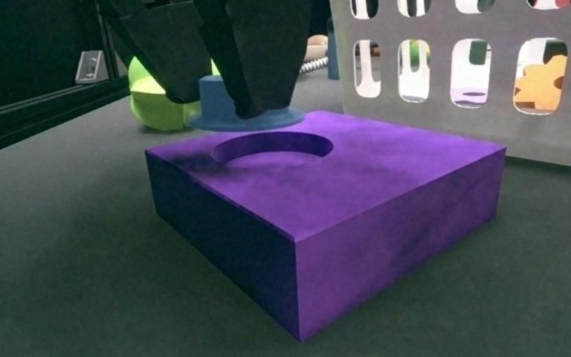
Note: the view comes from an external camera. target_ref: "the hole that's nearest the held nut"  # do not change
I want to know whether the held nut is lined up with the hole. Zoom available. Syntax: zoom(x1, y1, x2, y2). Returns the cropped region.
zoom(100, 17, 440, 357)
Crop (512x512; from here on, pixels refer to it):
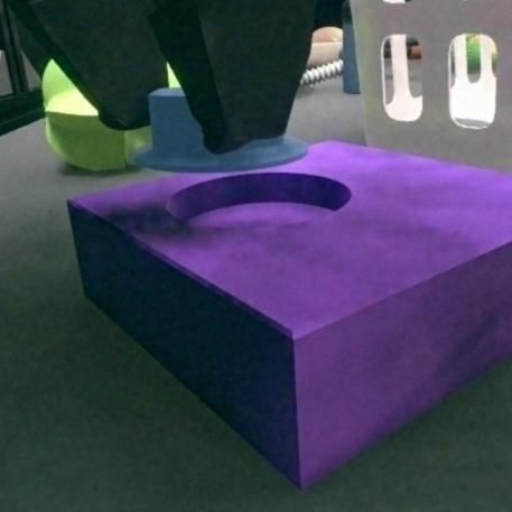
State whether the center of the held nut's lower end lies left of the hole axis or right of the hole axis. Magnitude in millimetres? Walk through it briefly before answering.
Bottom at (221, 155), hole at (259, 196)
Gap along the axis ≈ 10.5 mm
Pushed straight in, it lands at (226, 206)
Its miss has a component of 33.7 px left
Scale that way ≈ 4.86 px/mm
Offset = 33.7 / 4.86 = 6.9 mm
Answer: 6.9 mm left
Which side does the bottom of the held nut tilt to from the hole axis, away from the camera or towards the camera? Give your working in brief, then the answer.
Bottom at (221, 155)
10 mm back along its center line: (218, 103)
If it were straight, that would be at (216, 103)
The difference has a component of 0.2 px away from the camera
At about 0.74 px/mm, that's 0.2 / 0.74 = 0.3 mm
Its back end leans asin(0.3 / 10) = 2° that way, so its bottom points towards the camera
Answer: Towards
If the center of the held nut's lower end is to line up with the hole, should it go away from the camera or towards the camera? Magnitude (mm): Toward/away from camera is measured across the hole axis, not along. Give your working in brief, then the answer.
Bottom at (221, 155), hole at (259, 196)
Gap along the axis ≈ 10.5 mm
Pushed straight in, it lands at (226, 206)
Its miss has a component of 8.1 px towards the camera
Scale that way ≈ 1.44 px/mm
Offset = 8.1 / 1.44 = 5.6 mm
Answer: 5.6 mm away
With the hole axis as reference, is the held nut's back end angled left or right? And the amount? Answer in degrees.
2° right
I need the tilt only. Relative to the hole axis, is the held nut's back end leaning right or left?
Right
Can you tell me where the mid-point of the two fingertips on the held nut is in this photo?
(203, 135)
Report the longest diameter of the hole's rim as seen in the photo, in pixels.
185
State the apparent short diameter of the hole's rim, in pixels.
54
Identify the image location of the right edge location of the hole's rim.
(349, 189)
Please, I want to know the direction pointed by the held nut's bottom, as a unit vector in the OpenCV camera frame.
[0.03, 0.94, 0.34]
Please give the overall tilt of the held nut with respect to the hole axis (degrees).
2
